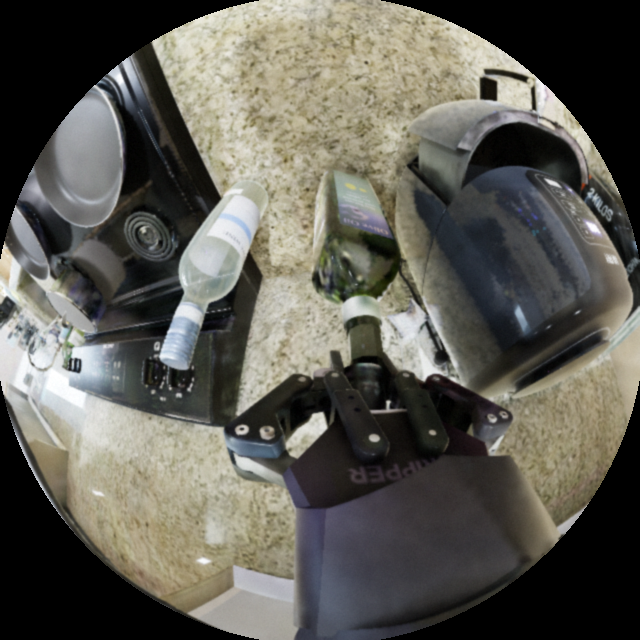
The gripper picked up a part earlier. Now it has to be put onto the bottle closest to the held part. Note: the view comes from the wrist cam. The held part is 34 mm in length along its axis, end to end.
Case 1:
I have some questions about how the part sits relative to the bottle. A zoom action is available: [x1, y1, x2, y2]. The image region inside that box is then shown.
[310, 340, 410, 440]
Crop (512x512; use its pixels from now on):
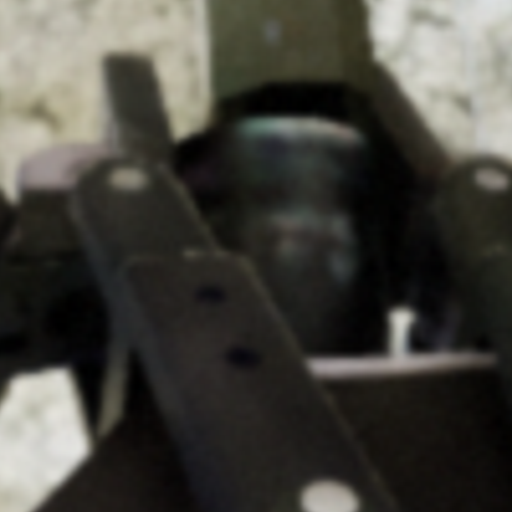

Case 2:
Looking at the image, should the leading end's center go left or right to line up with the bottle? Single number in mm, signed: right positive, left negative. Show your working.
Leading end at (261,167), bottle at (291,117)
Gap along the axis ≈ 7.2 mm
Pushed straight on, it lands at (258,120)
Its miss has a component of 33.1 px left
Scale that way ≈ 7.09 px/mm
Offset = 33.1 / 7.09 = 4.7 mm
Answer: 4.7

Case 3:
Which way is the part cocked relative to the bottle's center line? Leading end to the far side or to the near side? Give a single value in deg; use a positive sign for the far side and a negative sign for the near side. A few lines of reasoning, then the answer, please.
If it were straight, the part would be seen about 69° from end-on
It's seen about 66° from end-on
Its rear end leans 69 - 66 = 3° to the near side, so its leading end points to the far side
Answer: 3
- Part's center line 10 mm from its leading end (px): (266,234)
